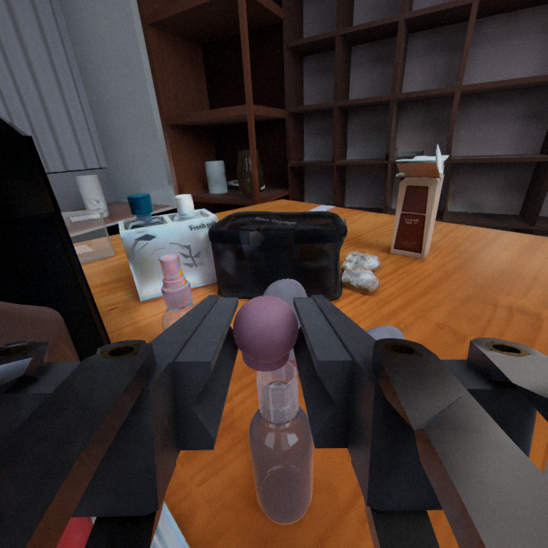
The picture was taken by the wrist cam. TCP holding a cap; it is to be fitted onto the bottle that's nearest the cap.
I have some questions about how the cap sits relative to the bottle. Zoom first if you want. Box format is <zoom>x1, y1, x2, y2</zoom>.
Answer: <zoom>180, 260, 340, 420</zoom>
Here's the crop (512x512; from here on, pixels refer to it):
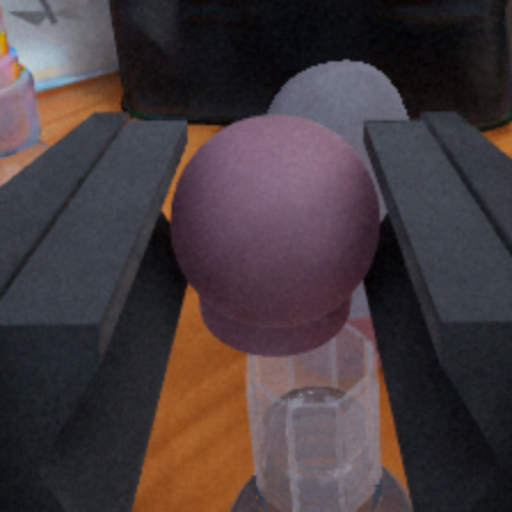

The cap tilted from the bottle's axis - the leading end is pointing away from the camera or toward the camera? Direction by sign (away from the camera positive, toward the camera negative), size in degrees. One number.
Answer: 0

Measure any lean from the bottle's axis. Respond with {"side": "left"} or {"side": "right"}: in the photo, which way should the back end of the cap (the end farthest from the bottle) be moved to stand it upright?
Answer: {"side": "left"}

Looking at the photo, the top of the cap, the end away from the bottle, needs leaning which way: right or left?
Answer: left

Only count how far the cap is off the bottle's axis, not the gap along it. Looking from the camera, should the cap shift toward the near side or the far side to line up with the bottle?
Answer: Far side

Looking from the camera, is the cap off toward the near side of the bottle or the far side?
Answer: Near side

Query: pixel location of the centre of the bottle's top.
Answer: (310, 359)

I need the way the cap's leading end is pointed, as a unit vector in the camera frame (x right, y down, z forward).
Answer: [-0.01, 0.91, 0.41]

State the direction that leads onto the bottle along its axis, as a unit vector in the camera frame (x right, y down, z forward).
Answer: [0.05, 0.90, 0.43]

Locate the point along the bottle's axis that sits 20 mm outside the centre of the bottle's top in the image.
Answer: (303, 239)

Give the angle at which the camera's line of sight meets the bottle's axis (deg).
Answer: 45

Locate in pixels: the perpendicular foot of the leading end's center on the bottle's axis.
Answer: (306, 293)

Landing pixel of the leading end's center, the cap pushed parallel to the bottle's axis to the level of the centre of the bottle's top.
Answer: (281, 368)
